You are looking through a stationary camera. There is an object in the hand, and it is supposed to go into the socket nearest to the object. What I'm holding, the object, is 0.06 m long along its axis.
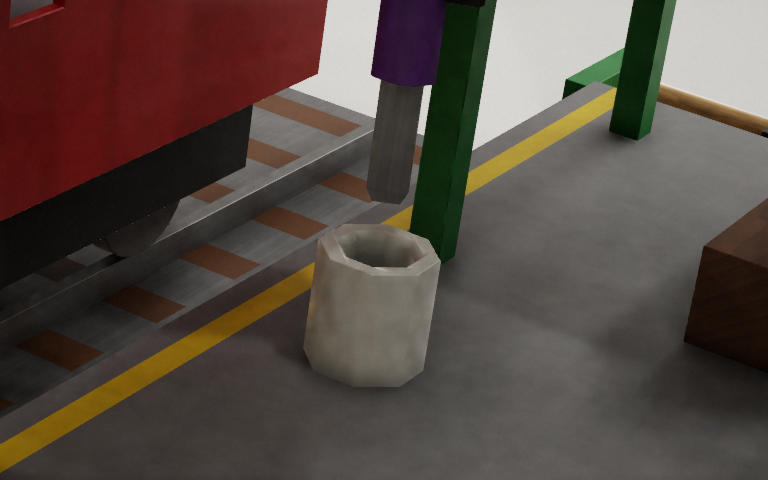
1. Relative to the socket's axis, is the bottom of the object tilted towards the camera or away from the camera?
towards
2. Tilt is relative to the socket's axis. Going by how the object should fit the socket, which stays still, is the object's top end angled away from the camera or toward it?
The top end is angled 5.4 degrees away from the camera.
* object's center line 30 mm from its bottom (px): (407, 45)
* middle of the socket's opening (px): (379, 248)
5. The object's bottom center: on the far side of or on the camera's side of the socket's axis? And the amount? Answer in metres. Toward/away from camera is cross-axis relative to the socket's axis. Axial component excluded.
camera's side, 0.001 m
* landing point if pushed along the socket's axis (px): (378, 249)
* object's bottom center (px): (386, 198)
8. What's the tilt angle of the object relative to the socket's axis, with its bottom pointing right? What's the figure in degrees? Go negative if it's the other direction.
0.6
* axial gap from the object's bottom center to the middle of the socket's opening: 0.011 m
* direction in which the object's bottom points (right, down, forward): [-0.13, 0.93, 0.33]
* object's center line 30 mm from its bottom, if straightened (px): (408, 50)
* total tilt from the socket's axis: 5.4°
